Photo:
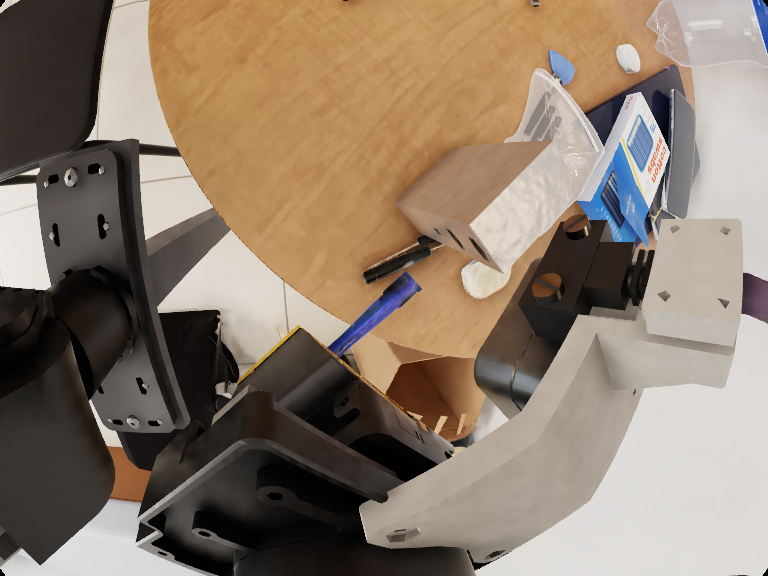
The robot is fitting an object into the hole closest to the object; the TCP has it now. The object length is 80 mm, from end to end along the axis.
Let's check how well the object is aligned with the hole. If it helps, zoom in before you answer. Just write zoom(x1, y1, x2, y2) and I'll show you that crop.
zoom(350, 190, 550, 390)
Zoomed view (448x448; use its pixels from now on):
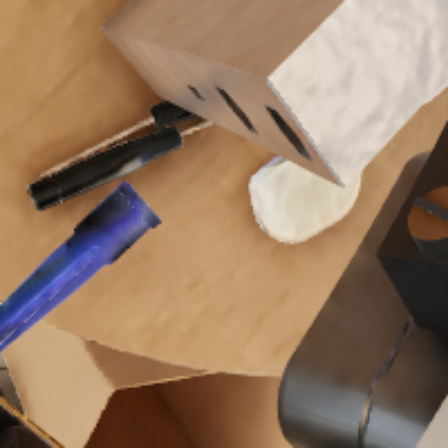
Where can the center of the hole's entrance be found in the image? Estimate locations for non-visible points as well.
(237, 110)
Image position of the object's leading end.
(144, 200)
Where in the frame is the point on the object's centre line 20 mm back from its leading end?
(68, 269)
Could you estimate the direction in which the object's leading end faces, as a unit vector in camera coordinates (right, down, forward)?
[0.74, -0.68, -0.03]
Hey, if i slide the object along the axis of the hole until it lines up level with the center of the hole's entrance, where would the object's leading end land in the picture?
(241, 104)
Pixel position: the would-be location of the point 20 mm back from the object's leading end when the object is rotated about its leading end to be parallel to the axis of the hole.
(71, 272)
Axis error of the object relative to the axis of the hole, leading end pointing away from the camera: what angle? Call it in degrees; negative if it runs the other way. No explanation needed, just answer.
1
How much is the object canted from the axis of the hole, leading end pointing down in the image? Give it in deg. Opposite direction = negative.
2
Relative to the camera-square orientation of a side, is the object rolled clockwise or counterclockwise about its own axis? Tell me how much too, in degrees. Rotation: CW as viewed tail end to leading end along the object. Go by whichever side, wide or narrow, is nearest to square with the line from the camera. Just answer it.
28 degrees clockwise
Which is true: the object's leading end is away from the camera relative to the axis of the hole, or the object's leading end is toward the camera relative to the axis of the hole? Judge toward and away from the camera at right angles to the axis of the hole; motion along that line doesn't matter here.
Toward
